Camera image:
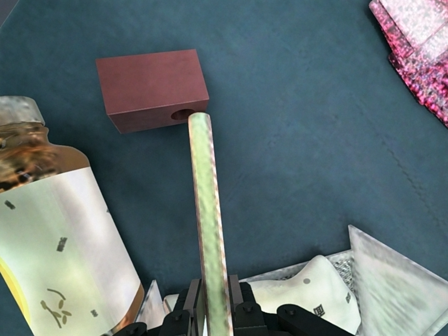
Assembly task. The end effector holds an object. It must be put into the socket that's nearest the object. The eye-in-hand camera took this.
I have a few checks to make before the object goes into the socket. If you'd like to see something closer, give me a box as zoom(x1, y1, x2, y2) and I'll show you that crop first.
zoom(140, 70, 260, 190)
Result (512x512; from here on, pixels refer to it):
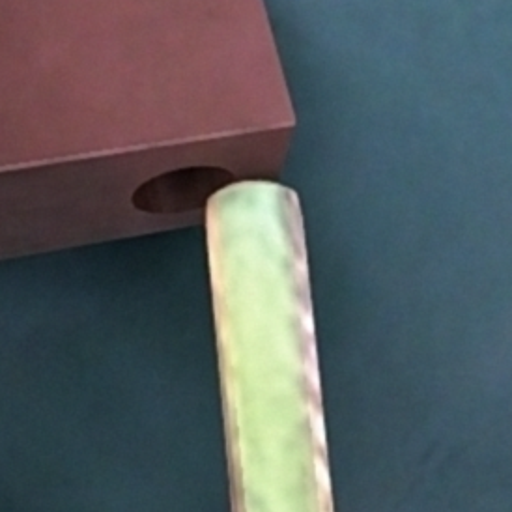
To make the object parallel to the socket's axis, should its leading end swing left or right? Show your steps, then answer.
Leading end at (251, 193)
30 mm back along its center line: (269, 375)
If it were straight, that would be at (298, 369)
The difference has a component of 29.5 px left
At about 6.34 px/mm, that's 29.5 / 6.34 = 4.7 mm
Its back end leans asin(4.7 / 30) = 9° that way, so its leading end points right
Final answer: left
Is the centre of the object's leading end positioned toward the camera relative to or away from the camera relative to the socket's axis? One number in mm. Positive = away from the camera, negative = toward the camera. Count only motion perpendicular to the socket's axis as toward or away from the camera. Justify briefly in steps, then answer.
Leading end at (251, 193), socket at (184, 190)
Gap along the axis ≈ 3.8 mm
Pushed straight in, it lands at (246, 171)
Its miss has a component of 4.4 px toward the camera
Scale that way ≈ 2.51 px/mm
Offset = 4.4 / 2.51 = 1.8 mm
Final answer: -1.8
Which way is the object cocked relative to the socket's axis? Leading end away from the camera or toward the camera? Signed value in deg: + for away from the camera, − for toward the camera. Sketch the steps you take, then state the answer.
If it were straight, the object would be seen about 68° from end-on
It's seen about 70° from end-on
Its back end leans 70 - 68 = 2° away from the camera, so its leading end points toward the camera
Final answer: -2
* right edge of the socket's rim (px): (236, 178)
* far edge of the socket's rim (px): (191, 210)
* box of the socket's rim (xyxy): [131, 165, 236, 213]
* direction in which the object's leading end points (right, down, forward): [-0.11, -0.99, 0.10]
